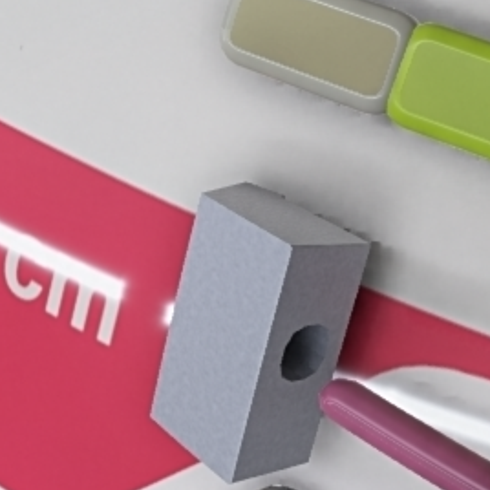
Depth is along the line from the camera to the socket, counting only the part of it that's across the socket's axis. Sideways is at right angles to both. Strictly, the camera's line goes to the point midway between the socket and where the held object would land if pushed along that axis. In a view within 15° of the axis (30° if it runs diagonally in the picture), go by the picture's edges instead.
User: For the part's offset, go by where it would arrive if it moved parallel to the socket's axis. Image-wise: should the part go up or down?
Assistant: Up
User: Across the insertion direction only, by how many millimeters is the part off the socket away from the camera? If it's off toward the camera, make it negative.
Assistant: -4.6 mm
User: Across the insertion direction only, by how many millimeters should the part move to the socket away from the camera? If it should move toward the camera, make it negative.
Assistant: +4.6 mm
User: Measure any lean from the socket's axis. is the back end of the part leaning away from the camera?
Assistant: yes
